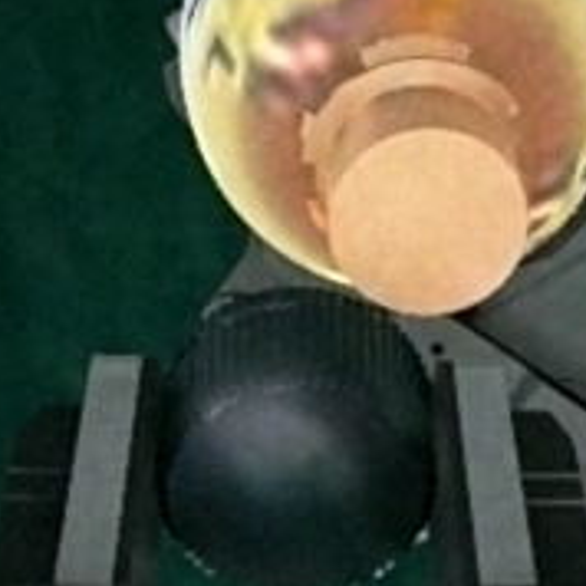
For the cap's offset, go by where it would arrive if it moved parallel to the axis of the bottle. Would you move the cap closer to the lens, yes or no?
Yes
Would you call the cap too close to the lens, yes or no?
No
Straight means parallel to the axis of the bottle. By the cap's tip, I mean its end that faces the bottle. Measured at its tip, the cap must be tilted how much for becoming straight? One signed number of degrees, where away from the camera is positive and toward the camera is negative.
+3°
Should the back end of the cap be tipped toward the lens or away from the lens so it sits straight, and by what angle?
Toward the lens, 3°
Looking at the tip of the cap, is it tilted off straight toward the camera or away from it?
Toward
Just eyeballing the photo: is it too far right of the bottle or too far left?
It's too far left.
